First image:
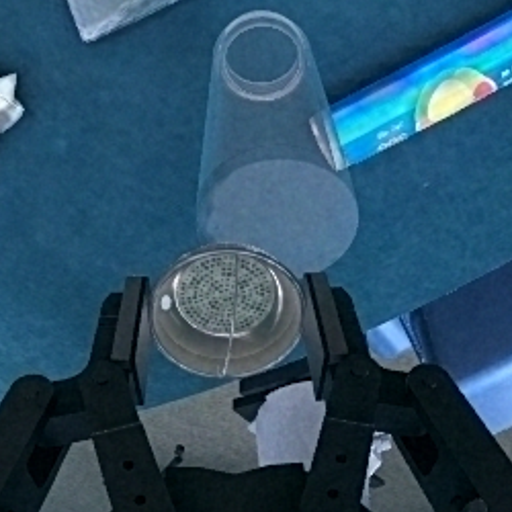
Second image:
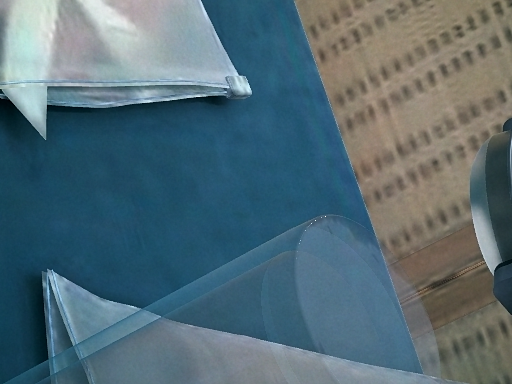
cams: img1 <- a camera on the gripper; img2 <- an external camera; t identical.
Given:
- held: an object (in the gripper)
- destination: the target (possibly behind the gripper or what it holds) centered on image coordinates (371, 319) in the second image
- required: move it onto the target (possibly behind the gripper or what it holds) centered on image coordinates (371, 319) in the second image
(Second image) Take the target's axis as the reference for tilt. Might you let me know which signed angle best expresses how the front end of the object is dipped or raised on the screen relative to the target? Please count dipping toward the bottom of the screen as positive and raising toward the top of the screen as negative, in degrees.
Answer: -15°

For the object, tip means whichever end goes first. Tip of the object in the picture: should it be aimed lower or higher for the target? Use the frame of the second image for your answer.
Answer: lower

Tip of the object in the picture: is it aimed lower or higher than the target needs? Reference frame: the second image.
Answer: higher

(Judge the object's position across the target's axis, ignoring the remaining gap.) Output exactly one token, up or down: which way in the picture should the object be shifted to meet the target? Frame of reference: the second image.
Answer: down

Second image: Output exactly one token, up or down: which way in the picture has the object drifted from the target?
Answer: up

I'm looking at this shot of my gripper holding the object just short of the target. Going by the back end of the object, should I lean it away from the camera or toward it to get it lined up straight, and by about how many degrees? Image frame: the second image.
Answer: Toward the camera, 8°

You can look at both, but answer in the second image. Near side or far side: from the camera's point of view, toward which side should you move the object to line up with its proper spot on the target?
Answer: Near side

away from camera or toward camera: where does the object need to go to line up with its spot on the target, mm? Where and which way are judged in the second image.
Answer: toward camera, 17.3 mm

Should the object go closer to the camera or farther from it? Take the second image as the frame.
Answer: Closer
